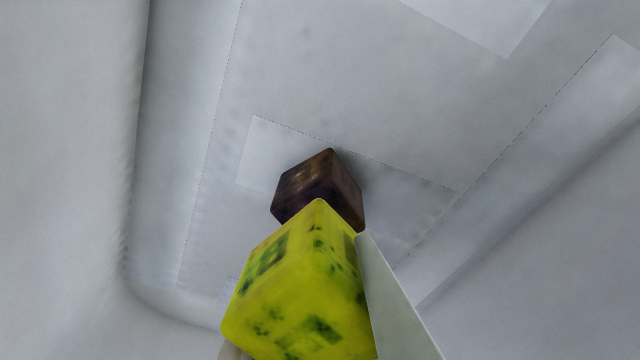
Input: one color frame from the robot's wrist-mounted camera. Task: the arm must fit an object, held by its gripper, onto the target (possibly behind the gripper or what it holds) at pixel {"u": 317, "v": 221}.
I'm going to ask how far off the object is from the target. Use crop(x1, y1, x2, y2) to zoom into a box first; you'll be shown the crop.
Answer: crop(130, 0, 490, 360)
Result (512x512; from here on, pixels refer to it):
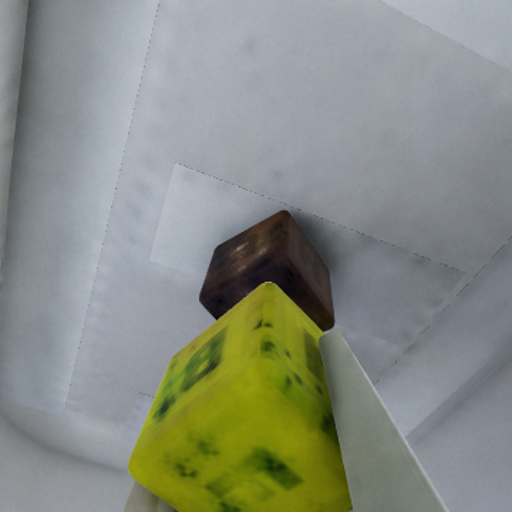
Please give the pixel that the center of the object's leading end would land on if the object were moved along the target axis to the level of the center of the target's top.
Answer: (271, 288)
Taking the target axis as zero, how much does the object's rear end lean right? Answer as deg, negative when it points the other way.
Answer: 1
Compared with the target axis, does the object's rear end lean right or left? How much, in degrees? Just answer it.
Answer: Right, 1°
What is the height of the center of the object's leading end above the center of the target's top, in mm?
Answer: 32.3 mm
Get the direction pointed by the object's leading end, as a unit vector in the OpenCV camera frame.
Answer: [0.02, -0.37, 0.93]
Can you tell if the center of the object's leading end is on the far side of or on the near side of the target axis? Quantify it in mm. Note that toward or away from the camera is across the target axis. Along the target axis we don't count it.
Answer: Near side, 12.0 mm
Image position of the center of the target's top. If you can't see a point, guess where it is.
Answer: (267, 315)
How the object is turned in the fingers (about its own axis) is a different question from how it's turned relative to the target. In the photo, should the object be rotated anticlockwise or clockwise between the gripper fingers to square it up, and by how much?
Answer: It should be rotated 12° clockwise between the fingers.
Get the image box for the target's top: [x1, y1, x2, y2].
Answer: [196, 257, 336, 363]
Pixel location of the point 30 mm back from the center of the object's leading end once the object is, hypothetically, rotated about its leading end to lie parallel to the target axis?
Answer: (254, 472)
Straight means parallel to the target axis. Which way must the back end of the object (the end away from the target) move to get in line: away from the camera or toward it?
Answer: Away from the camera
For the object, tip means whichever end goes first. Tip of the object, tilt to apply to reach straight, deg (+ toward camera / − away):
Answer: 11°
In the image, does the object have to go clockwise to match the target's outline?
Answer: Yes.
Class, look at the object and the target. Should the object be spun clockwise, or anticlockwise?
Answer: clockwise
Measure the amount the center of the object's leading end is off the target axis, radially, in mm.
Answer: 12.0 mm
